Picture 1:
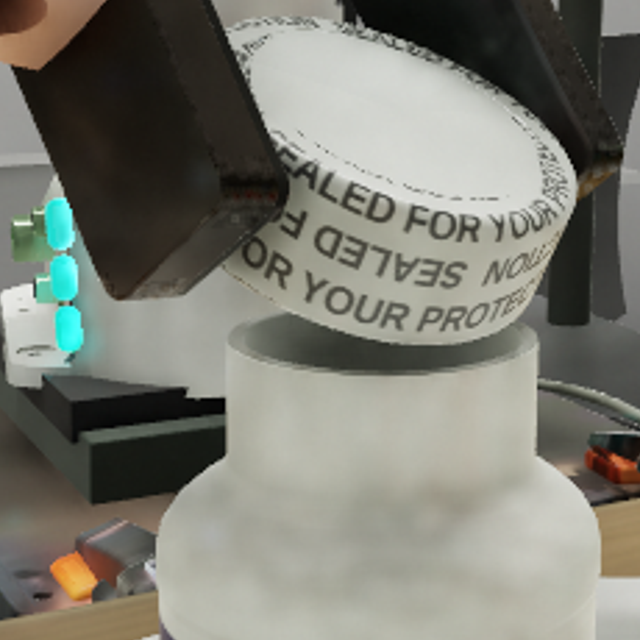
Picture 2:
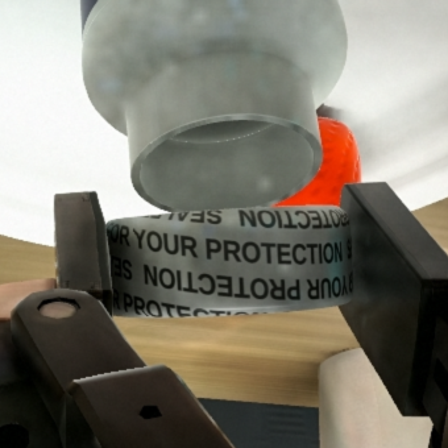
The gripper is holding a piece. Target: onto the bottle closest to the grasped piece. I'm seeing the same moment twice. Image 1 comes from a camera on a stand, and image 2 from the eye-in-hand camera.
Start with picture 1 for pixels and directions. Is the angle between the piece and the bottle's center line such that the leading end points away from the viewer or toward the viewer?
Away

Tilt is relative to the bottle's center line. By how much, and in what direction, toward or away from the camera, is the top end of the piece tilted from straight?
19.6° toward the camera

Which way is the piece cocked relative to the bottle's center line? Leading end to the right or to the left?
Left

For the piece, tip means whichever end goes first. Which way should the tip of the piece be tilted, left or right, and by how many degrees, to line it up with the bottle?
Right, 19.5 degrees

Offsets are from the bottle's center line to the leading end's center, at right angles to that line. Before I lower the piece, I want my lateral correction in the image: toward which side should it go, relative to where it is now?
The right.

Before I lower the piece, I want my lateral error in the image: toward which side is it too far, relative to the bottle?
The left.

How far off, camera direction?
1 mm too far from the camera.

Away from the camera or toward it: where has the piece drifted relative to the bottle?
Away from it

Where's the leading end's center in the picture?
(346, 236)

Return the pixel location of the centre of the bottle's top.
(383, 333)

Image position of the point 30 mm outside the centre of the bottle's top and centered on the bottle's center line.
(387, 43)

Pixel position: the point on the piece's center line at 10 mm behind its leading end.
(380, 154)

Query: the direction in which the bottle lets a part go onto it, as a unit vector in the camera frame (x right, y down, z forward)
[-0.03, 0.99, 0.15]

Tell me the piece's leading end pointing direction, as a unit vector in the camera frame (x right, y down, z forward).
[-0.39, 0.82, 0.41]

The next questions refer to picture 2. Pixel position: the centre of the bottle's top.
(226, 170)

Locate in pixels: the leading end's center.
(221, 213)

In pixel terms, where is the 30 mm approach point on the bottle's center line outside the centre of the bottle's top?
(245, 335)

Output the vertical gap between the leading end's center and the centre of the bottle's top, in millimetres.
10

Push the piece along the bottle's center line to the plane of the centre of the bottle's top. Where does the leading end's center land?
(215, 160)

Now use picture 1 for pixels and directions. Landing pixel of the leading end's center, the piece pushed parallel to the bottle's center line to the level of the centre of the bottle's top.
(346, 331)

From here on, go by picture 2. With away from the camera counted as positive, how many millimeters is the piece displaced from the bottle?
-4 mm

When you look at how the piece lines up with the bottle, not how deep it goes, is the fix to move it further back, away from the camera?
Yes
